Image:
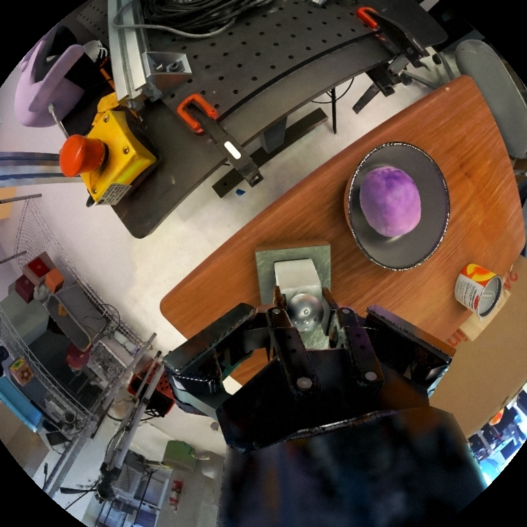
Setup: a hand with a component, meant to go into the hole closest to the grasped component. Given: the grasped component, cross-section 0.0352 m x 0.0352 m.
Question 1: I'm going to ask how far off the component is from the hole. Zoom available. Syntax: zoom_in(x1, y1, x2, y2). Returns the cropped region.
zoom_in(220, 230, 330, 340)
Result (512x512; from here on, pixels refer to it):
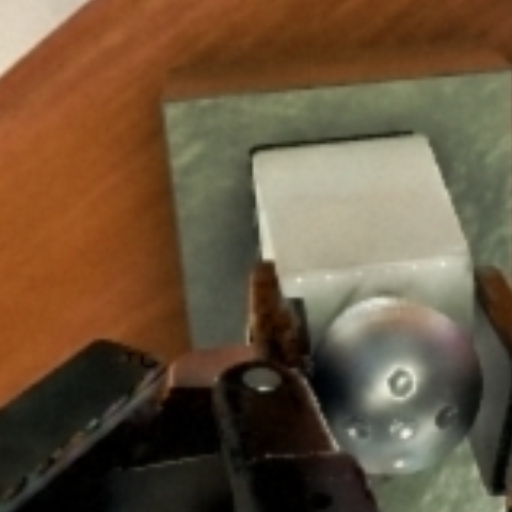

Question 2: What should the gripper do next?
It's lined up and straight, so slide it straight in.

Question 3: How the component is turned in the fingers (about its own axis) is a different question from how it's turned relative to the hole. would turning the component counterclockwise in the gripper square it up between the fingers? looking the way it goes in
no

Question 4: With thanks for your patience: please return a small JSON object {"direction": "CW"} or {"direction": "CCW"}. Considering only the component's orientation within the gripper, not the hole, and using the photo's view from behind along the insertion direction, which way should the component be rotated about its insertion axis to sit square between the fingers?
{"direction": "CW"}
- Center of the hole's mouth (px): x=343, y=222
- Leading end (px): x=345, y=224
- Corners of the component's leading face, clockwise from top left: x=251, y=150, x=426, y=132, x=433, y=293, x=267, y=310
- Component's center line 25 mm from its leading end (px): x=359, y=271
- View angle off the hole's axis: 22°
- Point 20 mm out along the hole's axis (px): x=354, y=261
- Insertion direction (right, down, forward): [0.03, -0.31, 0.95]
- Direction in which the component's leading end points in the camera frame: [0.03, -0.28, 0.96]
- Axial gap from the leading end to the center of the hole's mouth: 1 mm
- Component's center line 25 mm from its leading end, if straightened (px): x=360, y=275
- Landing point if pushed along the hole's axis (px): x=345, y=222
